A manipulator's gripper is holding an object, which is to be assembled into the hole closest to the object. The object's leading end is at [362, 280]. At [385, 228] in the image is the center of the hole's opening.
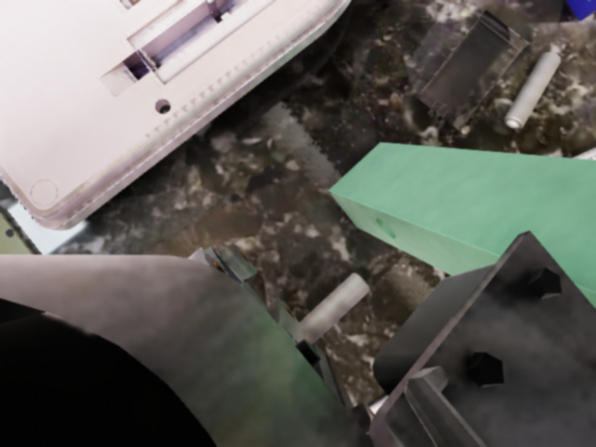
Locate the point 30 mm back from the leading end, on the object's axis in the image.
[310, 328]
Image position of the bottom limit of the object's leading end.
[371, 289]
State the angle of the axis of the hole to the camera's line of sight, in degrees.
77°
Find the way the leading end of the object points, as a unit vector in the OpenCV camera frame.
[0.75, -0.66, 0.12]
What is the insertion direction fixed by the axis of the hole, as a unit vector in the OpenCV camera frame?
[0.73, -0.68, 0.09]
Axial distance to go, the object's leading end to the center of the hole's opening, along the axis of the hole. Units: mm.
21 mm
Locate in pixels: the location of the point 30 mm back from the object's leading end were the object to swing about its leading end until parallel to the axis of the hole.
[311, 329]
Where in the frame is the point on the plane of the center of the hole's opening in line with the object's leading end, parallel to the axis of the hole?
[397, 247]
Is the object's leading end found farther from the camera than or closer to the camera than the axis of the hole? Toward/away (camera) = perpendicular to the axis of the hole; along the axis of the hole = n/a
farther
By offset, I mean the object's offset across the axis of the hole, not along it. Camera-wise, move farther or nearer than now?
Nearer
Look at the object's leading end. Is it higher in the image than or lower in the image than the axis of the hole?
lower
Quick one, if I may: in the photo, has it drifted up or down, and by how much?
Down, 9 mm
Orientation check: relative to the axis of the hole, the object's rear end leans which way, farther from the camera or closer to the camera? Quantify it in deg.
closer, 2°
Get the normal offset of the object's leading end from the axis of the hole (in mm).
13 mm
